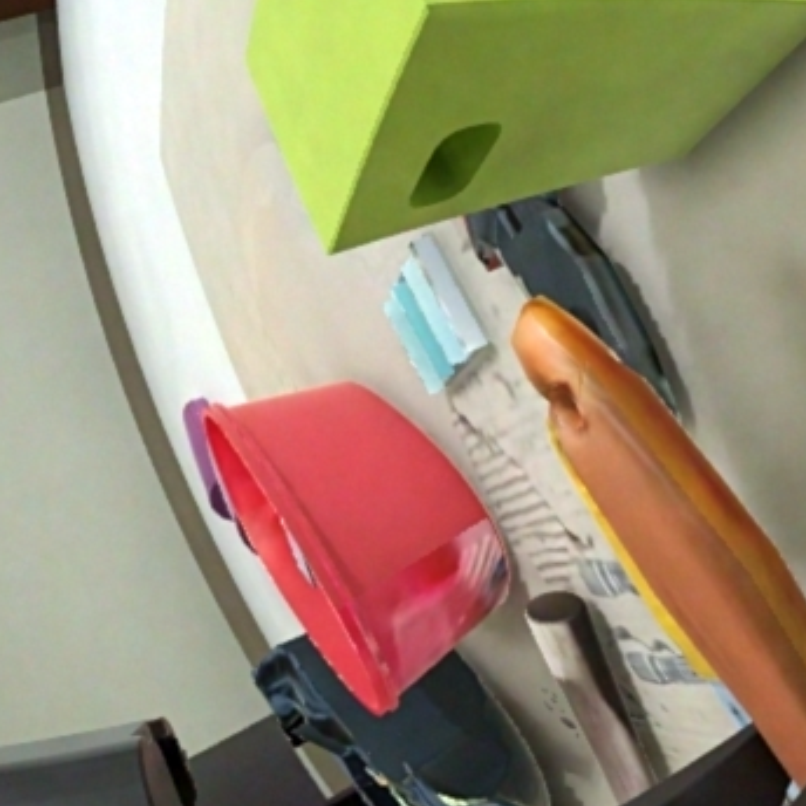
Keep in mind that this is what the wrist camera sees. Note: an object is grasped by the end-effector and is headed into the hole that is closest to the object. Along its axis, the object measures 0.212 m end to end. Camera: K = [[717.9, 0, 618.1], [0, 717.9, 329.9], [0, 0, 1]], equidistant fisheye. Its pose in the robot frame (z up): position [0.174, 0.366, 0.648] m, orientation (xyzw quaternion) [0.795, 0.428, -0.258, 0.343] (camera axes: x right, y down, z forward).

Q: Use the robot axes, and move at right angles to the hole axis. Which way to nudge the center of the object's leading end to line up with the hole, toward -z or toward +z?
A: +z

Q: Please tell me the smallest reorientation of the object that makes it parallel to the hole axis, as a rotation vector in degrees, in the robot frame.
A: [0, -5, 0]

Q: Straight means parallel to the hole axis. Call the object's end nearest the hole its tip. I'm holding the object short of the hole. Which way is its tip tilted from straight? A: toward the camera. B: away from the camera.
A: A

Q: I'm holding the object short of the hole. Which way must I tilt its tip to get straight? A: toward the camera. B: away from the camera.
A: B

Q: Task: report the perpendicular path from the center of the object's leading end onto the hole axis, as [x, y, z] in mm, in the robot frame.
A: [0.0, 5.1, 3.4]

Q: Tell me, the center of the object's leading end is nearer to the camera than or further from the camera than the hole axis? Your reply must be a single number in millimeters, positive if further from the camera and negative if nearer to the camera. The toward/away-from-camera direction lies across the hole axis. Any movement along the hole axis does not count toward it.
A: 6
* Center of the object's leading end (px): [528, 303]
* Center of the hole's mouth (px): [453, 167]
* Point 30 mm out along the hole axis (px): [539, 322]
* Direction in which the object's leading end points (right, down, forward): [-0.55, -0.83, 0.06]
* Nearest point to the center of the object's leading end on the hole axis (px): [524, 295]
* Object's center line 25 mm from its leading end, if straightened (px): [603, 435]
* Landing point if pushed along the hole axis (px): [459, 180]
